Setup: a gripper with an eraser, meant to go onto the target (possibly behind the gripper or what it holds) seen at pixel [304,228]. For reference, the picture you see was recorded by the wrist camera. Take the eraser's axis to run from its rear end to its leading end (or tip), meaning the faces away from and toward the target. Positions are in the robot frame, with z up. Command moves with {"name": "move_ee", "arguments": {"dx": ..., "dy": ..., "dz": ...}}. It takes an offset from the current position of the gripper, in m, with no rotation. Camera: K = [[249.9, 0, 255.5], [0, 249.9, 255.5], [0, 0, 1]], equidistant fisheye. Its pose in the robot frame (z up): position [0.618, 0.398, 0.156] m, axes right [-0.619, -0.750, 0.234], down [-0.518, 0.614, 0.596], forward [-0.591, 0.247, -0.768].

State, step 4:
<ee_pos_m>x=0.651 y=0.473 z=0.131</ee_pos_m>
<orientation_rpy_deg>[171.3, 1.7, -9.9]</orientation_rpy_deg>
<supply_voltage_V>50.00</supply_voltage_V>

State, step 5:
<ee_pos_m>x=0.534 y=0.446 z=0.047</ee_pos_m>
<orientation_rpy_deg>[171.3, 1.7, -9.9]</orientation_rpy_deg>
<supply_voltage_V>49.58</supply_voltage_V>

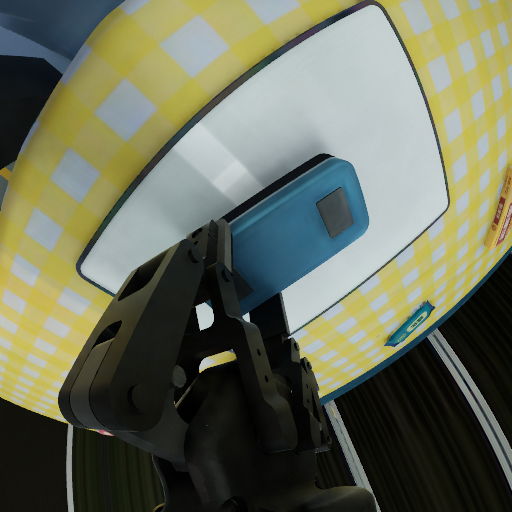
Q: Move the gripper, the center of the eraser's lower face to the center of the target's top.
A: {"name": "move_ee", "arguments": {"dx": -0.036, "dy": -0.015, "dz": -0.025}}

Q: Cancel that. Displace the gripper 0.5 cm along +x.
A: {"name": "move_ee", "arguments": {"dx": 0.005, "dy": 0.000, "dz": 0.000}}

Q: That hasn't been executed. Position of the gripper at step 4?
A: x=0.651 y=0.473 z=0.131
